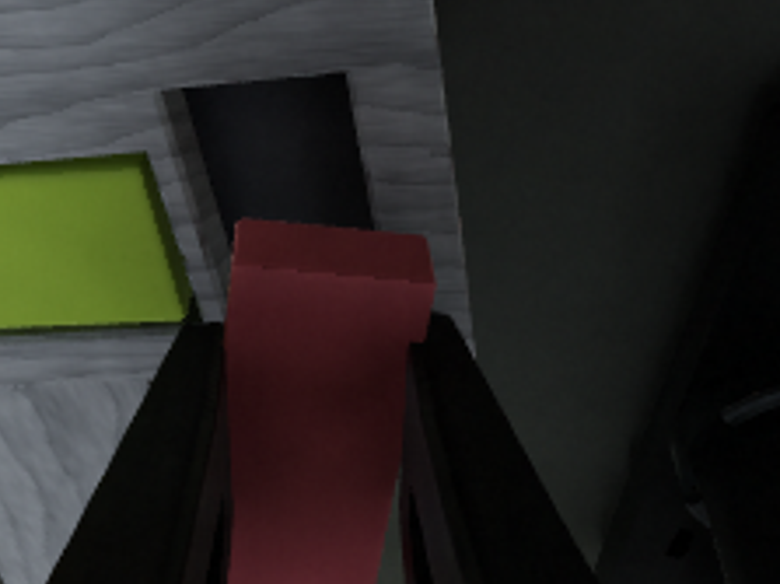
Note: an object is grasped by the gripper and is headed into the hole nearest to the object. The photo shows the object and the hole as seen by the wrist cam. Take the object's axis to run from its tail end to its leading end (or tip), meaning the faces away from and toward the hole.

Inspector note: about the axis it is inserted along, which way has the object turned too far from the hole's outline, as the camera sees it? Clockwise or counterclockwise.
clockwise

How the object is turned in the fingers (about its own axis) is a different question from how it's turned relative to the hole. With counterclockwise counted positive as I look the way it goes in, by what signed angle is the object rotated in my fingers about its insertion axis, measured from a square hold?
-7°

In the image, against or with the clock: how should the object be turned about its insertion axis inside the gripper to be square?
against the clock

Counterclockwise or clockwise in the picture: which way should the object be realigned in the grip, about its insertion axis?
counterclockwise

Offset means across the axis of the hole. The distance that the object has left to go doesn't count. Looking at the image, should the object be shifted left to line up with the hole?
Yes

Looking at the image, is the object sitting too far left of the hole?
No

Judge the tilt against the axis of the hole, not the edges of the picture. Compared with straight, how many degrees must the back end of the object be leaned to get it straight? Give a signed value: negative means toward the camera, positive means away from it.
+11°

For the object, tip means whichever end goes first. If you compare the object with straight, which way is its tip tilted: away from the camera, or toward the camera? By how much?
Away from the camera, 11 degrees

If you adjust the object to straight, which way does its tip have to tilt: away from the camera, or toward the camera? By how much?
Toward the camera, 11 degrees

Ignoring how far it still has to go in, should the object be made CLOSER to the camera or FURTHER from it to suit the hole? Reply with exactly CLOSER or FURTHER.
CLOSER

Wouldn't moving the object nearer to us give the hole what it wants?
Yes

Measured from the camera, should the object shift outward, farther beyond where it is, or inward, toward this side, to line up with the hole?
Inward

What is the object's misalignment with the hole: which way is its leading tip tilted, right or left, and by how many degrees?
Left, 3 degrees
